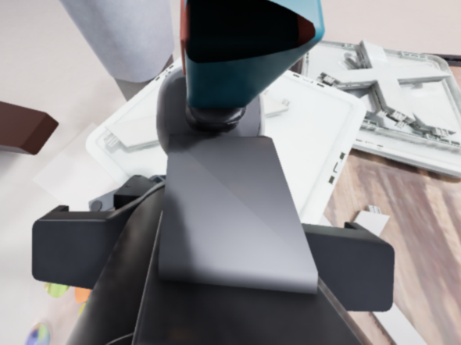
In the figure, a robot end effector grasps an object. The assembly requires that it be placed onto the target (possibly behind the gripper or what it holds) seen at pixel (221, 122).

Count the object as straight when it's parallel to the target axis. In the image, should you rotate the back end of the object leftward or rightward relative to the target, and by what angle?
Leftward, 3.1°

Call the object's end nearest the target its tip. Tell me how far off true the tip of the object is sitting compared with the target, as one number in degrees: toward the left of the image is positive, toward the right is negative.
3.1°

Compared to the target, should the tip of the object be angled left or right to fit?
Right.

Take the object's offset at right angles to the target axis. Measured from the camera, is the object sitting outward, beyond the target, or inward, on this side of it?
Inward

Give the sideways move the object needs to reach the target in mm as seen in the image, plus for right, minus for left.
+28.7 mm

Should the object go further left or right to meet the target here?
right
